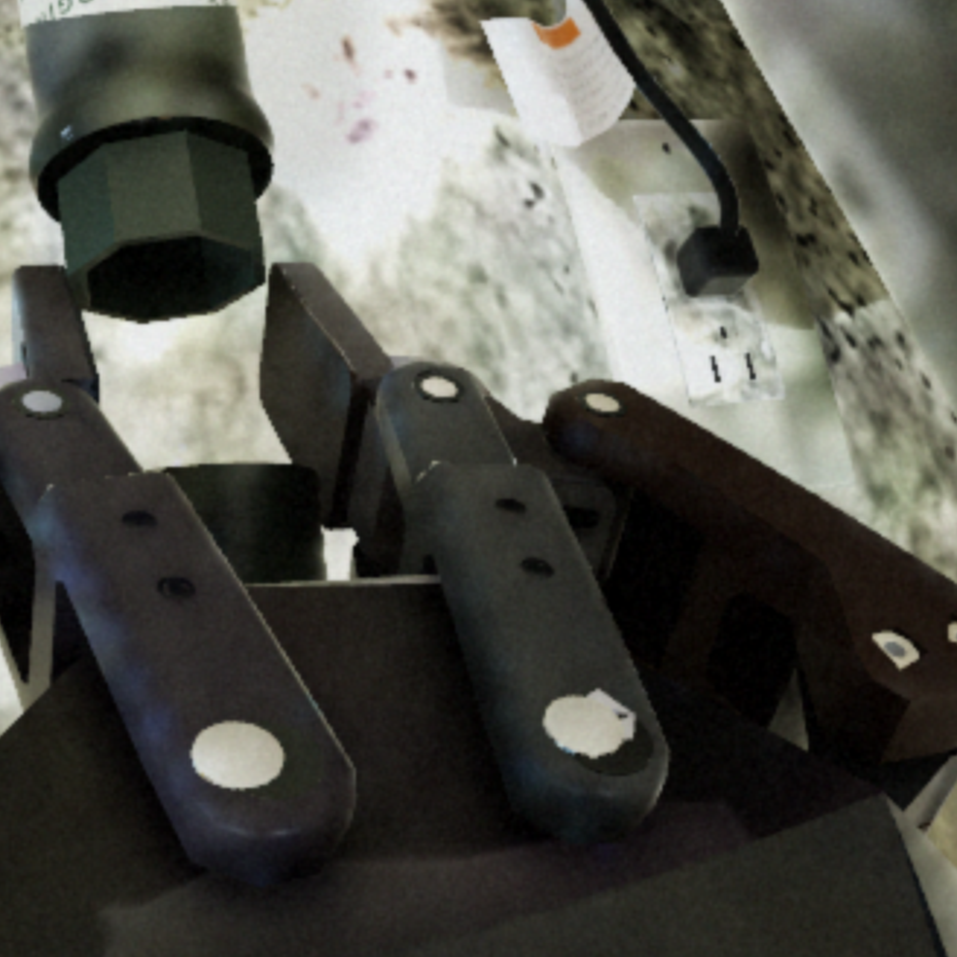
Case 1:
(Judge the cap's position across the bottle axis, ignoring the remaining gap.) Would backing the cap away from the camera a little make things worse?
Yes
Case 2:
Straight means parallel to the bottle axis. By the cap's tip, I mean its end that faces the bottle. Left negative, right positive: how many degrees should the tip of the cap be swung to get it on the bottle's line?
-2°
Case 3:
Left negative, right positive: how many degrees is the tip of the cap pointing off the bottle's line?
2°
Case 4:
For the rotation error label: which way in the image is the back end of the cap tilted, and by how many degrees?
Left, 2°
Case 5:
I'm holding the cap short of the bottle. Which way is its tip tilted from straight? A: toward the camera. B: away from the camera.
A
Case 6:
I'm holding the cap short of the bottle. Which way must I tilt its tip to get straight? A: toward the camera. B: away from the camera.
B
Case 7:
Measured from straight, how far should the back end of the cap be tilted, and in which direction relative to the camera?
8°, toward the camera
